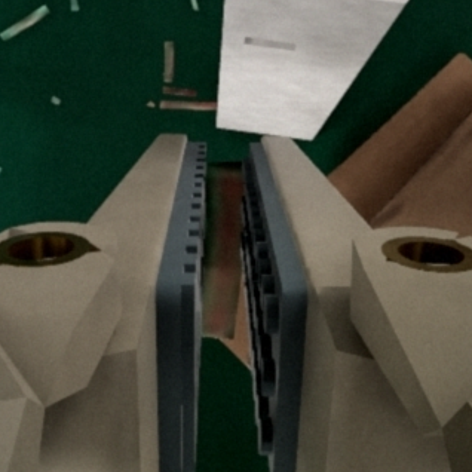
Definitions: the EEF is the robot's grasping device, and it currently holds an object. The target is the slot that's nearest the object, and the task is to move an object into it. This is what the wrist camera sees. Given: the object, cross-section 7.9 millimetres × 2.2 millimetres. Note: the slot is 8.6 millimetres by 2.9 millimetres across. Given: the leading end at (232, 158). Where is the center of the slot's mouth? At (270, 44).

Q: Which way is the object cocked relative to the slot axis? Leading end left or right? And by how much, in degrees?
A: 1.0 degrees left
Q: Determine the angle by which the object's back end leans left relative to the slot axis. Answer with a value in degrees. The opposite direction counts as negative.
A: -1.0
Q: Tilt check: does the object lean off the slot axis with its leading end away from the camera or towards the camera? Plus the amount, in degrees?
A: 0.2 degrees away
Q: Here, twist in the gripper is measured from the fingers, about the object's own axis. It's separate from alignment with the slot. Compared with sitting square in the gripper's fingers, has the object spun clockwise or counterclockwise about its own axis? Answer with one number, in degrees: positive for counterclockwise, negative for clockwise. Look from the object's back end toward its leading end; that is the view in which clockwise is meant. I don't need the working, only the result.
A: 2.7
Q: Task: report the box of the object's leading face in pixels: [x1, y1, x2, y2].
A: [208, 154, 256, 162]
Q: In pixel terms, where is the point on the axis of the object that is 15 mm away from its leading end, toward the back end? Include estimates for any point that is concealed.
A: (222, 248)
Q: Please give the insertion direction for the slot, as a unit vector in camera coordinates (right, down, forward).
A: [0.13, -0.99, 0.09]
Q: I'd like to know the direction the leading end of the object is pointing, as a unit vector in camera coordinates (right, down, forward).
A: [0.11, -0.99, 0.10]
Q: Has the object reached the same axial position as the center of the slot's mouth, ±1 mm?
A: no
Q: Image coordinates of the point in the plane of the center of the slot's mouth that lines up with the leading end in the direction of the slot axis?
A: (246, 48)
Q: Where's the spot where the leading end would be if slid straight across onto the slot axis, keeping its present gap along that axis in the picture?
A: (255, 157)
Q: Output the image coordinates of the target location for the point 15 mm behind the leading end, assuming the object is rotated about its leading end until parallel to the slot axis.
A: (220, 247)
